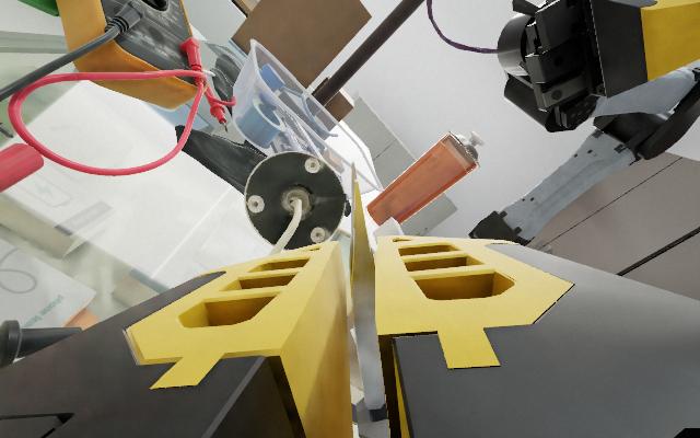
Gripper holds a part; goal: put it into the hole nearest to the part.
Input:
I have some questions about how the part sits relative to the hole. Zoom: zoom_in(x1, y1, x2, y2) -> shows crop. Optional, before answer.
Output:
zoom_in(290, 318, 410, 438)
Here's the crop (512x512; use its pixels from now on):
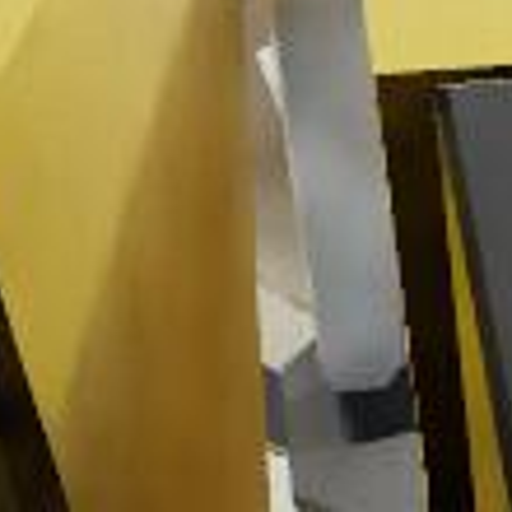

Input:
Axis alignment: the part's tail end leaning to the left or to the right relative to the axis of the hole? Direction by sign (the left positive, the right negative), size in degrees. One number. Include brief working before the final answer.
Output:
Leading end at (360, 371)
30 mm back along its center line: (337, 124)
If it were straight, that would be at (261, 105)
The difference has a component of 63.9 px to the right
At about 14.23 px/mm, that's 63.9 / 14.23 = 4.5 mm
Its tail end leans asin(4.5 / 30) = 9° that way, so its leading end points to the left
Answer: -9

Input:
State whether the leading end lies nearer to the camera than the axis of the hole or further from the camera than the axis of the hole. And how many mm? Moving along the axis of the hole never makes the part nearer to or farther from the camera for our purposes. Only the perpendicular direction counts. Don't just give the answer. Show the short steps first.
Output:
Leading end at (360, 371), hole at (392, 401)
Gap along the axis ≈ 2.0 mm
Pushed straight in, it lands at (366, 388)
Its miss has a component of 23.2 px further from the camera
Scale that way ≈ 11.89 px/mm
Offset = 23.2 / 11.89 = 2.0 mm
Answer: 2.0 mm further

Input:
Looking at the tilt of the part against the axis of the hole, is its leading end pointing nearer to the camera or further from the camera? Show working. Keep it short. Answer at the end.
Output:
Leading end at (360, 371)
30 mm back along its center line: (337, 124)
If it were straight, that would be at (261, 105)
The difference has a component of 41.6 px nearer to the camera
At about 10.72 px/mm, that's 41.6 / 10.72 = 3.9 mm
Its tail end leans asin(3.9 / 30) = 7° that way, so its leading end points further from the camera
Answer: Further

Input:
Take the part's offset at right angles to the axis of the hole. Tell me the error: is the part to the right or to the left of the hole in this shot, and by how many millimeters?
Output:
To the left, 1.6 millimeters

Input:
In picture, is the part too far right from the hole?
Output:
No
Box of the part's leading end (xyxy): [324, 351, 396, 392]
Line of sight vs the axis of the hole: 35°
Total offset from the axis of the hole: 2.5 mm
